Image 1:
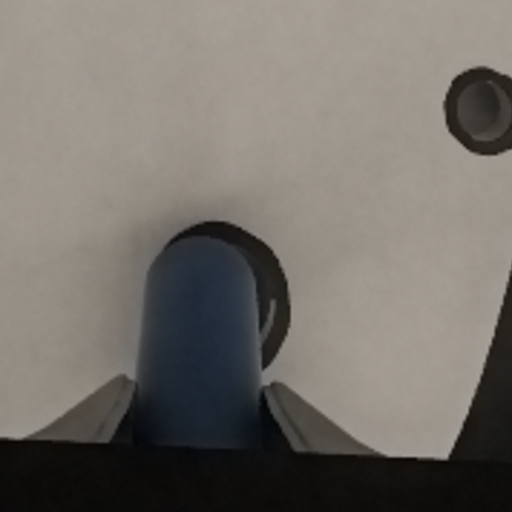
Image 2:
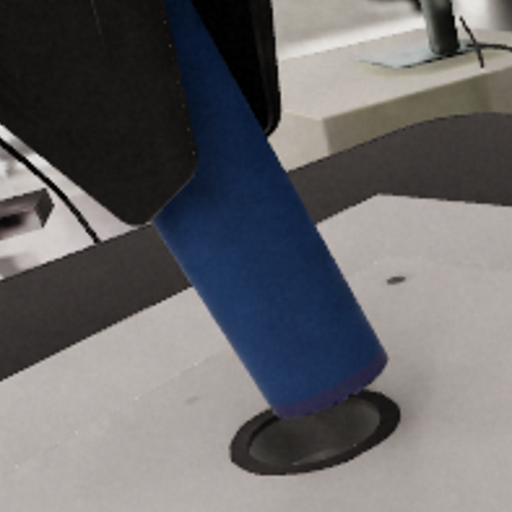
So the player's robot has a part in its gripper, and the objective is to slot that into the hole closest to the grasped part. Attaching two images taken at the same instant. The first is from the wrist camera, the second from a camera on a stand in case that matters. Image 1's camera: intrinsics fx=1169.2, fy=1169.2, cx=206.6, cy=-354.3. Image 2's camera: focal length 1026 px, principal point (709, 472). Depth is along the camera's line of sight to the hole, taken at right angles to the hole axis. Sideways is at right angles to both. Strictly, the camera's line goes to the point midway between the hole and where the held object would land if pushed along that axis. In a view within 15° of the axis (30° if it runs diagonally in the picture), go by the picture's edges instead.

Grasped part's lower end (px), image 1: (200, 290)
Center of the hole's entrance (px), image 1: (216, 305)
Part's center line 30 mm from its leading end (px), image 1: (197, 425)
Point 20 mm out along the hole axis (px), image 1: (217, 345)
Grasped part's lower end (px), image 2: (333, 386)
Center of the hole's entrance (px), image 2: (314, 429)
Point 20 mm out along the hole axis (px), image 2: (268, 289)
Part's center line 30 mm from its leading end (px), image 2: (203, 168)
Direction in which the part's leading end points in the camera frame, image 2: [0.33, 0.81, 0.49]
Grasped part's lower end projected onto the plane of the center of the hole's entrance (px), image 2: (344, 420)
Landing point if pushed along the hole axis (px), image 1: (200, 282)

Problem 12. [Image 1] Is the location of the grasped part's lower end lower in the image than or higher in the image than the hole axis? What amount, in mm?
Higher, 3.1 mm

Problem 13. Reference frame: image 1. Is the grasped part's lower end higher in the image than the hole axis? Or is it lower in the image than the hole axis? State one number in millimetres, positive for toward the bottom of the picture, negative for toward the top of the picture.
-3.1

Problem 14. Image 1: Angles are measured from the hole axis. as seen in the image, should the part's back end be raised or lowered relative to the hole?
it should be raised.

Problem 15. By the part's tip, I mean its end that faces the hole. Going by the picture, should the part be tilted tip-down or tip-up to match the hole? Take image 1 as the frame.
tip-down
